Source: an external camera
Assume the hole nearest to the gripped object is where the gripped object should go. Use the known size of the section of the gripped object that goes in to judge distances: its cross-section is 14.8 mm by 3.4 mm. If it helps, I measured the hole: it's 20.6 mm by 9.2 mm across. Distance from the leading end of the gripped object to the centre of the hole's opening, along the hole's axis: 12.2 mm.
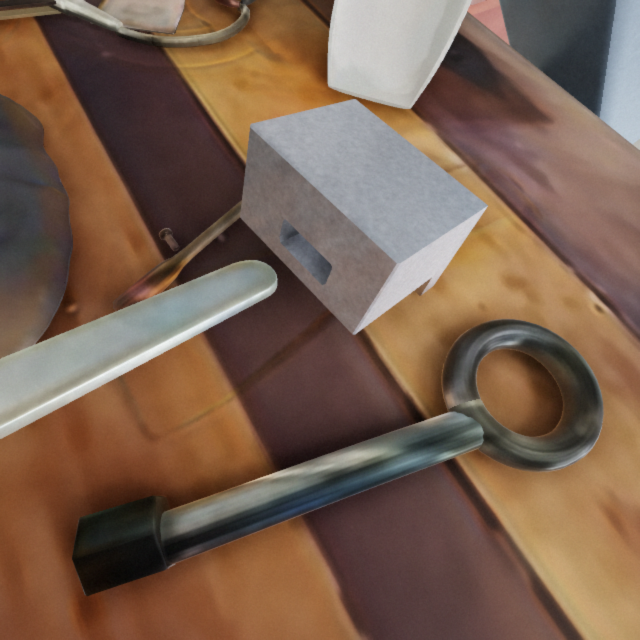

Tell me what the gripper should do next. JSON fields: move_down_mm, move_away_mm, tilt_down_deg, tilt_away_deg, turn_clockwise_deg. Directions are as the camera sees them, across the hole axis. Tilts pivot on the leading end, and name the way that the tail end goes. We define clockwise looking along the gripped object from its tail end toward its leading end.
{"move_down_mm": -0.2, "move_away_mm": -0.2, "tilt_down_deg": 2, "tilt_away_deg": 0, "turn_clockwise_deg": 15}
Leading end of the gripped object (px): (270, 270)
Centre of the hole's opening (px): (304, 252)
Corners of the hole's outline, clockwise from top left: (283, 217), (333, 266), (324, 287), (278, 240)
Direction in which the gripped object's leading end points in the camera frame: [0.72, -0.44, 0.54]
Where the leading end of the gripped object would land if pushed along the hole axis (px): (304, 253)
